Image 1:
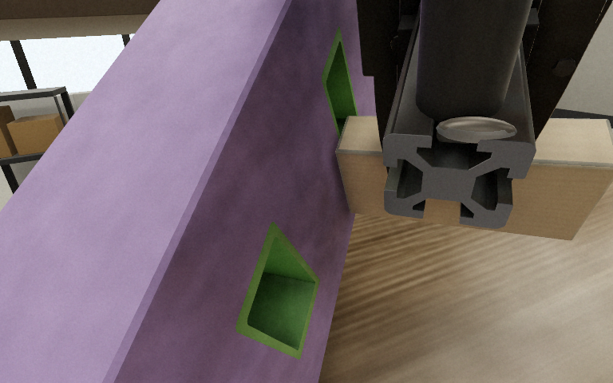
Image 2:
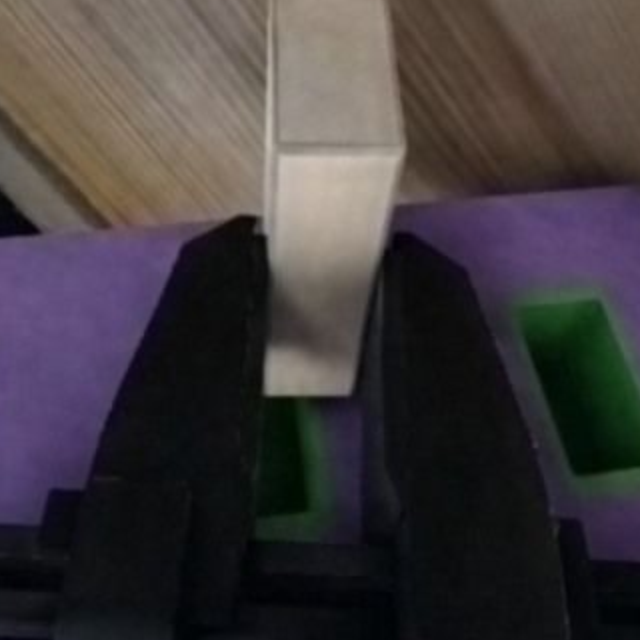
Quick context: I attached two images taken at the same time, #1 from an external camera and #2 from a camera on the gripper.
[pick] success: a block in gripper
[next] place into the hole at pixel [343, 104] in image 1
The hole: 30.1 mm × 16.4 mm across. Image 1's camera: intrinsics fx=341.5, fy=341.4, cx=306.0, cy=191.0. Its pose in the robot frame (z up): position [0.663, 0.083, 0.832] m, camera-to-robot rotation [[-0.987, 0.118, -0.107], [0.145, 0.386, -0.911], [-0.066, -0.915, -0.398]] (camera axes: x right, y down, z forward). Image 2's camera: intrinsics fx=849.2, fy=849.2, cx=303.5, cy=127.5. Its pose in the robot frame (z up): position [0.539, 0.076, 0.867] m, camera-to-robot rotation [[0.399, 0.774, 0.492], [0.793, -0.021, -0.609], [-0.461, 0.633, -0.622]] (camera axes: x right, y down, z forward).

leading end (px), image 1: (348, 166)
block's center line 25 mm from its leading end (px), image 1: (434, 172)
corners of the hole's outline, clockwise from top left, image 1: (340, 38), (357, 119), (347, 159), (325, 84)
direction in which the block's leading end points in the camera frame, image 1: [-0.93, -0.10, 0.37]
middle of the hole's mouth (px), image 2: (260, 418)
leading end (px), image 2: (305, 319)
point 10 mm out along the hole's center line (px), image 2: (260, 390)
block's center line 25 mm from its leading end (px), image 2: (315, 234)
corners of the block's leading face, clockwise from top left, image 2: (262, 249), (343, 250), (354, 398), (261, 398)
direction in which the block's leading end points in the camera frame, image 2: [-0.06, 0.68, 0.73]
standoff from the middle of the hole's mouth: 0.4 mm
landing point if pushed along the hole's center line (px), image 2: (305, 320)
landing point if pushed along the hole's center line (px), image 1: (346, 166)
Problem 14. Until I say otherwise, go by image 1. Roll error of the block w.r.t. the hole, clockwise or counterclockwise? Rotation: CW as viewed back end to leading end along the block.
clockwise
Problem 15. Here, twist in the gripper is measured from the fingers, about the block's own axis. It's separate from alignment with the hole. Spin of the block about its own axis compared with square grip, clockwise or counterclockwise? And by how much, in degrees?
4° counterclockwise
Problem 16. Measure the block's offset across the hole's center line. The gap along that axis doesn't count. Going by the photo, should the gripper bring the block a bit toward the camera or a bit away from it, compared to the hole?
A bit toward the camera, 6.9 mm.
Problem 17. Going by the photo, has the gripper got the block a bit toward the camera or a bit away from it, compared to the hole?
A bit away from the camera, 6.9 mm.
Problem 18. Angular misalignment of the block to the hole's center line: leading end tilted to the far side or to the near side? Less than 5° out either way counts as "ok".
ok
